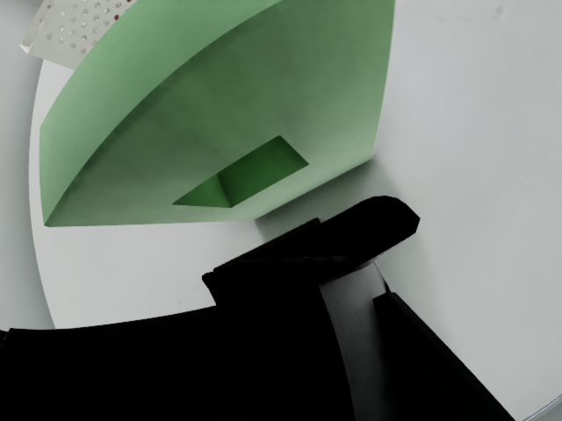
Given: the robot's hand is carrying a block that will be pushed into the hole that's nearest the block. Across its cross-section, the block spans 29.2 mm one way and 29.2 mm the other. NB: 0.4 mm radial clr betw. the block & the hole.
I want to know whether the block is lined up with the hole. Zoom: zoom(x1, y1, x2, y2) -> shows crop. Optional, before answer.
zoom(160, 30, 430, 300)
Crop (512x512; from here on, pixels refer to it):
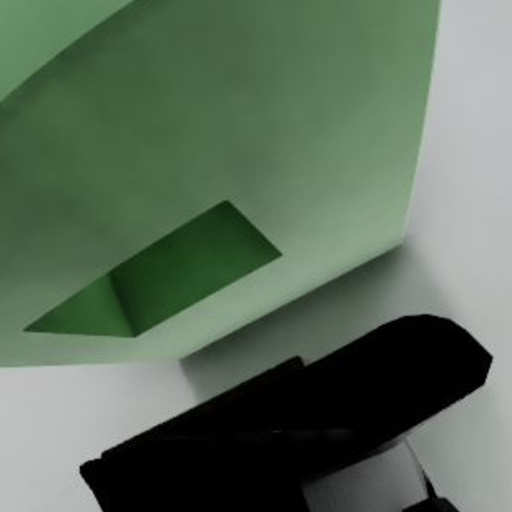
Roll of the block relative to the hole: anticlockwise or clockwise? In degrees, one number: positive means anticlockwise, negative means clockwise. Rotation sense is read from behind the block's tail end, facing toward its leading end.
-5
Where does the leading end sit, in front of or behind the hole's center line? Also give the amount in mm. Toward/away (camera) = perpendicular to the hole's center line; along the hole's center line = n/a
9 mm behind
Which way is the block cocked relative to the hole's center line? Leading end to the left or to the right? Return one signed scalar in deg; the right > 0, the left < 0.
-1
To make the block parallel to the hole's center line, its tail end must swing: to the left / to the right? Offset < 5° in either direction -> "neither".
neither
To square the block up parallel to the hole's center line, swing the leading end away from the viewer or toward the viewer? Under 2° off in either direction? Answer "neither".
neither
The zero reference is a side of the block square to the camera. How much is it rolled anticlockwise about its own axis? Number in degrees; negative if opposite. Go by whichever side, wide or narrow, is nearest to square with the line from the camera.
14
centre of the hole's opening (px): [167, 286]
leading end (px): [220, 400]
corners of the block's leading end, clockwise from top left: [97, 453], [298, 353], [312, 358], [172, 428]
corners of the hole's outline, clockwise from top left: [20, 331], [226, 198], [283, 255], [135, 337]
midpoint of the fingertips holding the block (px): [255, 460]
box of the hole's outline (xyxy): [20, 198, 283, 337]
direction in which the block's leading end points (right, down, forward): [-0.44, -0.89, 0.15]
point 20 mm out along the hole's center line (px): [228, 419]
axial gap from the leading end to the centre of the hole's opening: 17 mm
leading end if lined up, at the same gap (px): [218, 397]
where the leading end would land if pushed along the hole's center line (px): [175, 302]
